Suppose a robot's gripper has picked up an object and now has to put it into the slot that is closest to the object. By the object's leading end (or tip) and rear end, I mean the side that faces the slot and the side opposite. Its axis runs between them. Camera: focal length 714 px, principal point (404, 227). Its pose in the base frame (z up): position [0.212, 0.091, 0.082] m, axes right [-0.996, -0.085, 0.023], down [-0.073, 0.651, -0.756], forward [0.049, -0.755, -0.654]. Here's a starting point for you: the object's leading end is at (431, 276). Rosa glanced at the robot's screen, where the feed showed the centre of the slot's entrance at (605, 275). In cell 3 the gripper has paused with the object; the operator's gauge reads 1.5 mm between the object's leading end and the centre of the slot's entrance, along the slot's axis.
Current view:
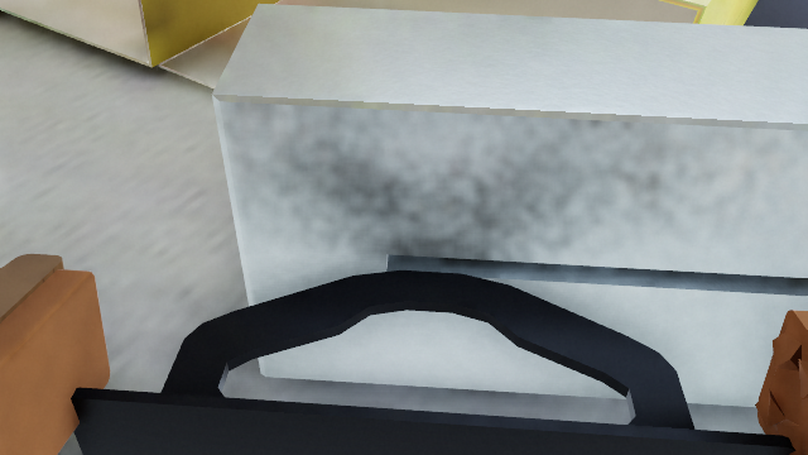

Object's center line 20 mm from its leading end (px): (423, 414)
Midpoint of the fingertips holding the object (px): (427, 343)
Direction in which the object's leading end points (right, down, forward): [0.07, -0.60, 0.80]
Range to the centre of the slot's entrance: 8.7 cm
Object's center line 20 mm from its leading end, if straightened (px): (424, 424)
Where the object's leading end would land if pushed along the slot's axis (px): (431, 267)
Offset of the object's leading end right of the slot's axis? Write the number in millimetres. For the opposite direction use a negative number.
-20
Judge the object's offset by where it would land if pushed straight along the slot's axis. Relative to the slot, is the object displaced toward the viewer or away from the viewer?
Toward the viewer
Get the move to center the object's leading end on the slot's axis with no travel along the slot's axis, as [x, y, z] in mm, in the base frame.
[-20.4, -0.5, 0.3]
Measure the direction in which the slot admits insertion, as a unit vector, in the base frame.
[0.03, -1.00, 0.00]
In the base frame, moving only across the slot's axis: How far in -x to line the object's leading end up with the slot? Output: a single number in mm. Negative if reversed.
20
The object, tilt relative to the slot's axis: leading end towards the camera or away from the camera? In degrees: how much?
Away, 4°
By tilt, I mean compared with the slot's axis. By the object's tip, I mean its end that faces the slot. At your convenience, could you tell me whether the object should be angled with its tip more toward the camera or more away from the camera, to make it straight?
Toward
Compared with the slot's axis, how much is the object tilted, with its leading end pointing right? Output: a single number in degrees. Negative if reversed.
0
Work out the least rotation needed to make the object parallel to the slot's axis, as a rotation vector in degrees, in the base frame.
[-4, 0, 1]
